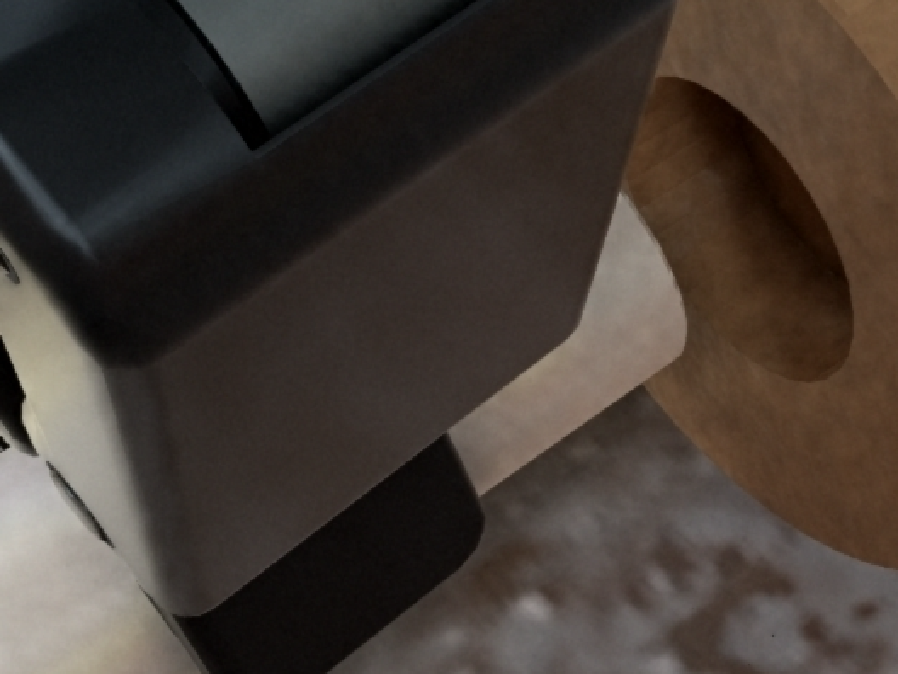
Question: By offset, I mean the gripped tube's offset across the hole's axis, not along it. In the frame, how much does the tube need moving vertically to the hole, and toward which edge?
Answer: 5 mm, toward the bottom edge

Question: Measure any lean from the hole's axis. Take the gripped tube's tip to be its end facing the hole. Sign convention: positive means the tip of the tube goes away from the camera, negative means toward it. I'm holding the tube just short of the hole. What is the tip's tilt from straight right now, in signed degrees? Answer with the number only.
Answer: -5

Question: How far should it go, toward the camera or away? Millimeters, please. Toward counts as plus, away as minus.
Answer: +12 mm

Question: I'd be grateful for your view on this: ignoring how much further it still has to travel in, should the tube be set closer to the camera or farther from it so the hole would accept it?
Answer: closer

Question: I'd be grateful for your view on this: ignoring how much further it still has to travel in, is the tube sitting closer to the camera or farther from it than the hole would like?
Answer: farther
